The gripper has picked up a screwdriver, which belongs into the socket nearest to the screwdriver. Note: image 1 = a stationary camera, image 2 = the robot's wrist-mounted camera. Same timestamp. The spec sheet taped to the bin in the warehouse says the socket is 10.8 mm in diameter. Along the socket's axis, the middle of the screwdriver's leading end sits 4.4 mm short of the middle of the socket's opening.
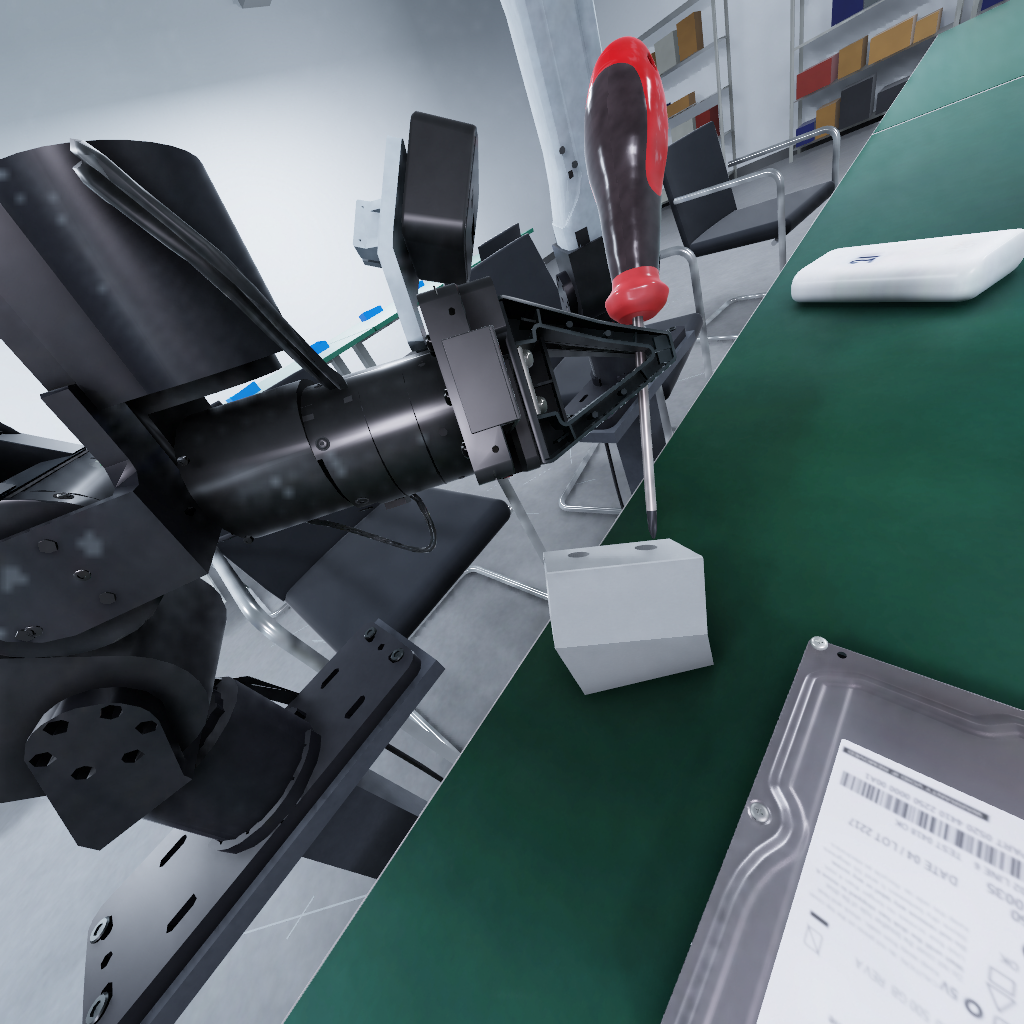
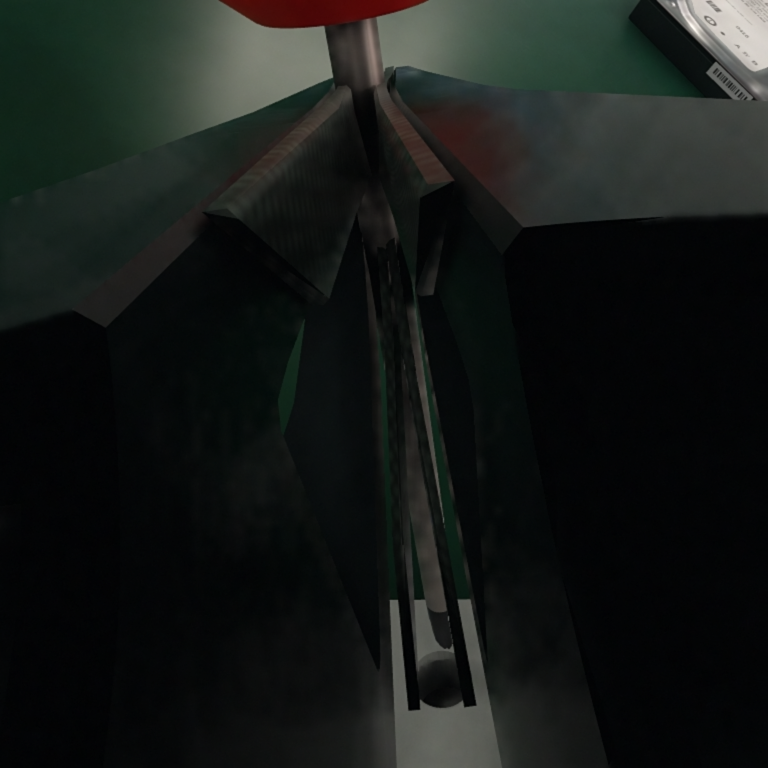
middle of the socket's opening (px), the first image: [645, 547]
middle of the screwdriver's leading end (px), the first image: [653, 538]
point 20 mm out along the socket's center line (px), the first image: [642, 507]
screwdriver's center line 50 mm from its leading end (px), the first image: [647, 434]
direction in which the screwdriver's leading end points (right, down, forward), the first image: [0.10, 0.99, 0.12]
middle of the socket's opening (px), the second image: [441, 678]
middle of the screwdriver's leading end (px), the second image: [447, 646]
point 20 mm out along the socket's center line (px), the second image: [432, 613]
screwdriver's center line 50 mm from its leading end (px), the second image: [415, 438]
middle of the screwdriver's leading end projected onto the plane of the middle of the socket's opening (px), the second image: [448, 659]
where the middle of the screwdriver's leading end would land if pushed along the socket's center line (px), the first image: [654, 547]

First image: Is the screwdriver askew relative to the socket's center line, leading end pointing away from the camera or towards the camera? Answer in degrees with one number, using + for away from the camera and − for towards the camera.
-0.9

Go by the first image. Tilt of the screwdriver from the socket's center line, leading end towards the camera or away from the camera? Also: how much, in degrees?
towards, 0.9 degrees

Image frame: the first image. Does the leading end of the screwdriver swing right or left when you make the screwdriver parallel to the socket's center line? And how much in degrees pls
right, 0.6 degrees

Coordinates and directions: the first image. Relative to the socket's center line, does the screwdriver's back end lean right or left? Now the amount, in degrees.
right, 0.6 degrees

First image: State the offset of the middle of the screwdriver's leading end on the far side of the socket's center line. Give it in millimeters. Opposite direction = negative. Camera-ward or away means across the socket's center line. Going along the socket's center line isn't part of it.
0

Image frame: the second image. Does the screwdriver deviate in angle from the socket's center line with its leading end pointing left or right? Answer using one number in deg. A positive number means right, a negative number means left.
+0.6
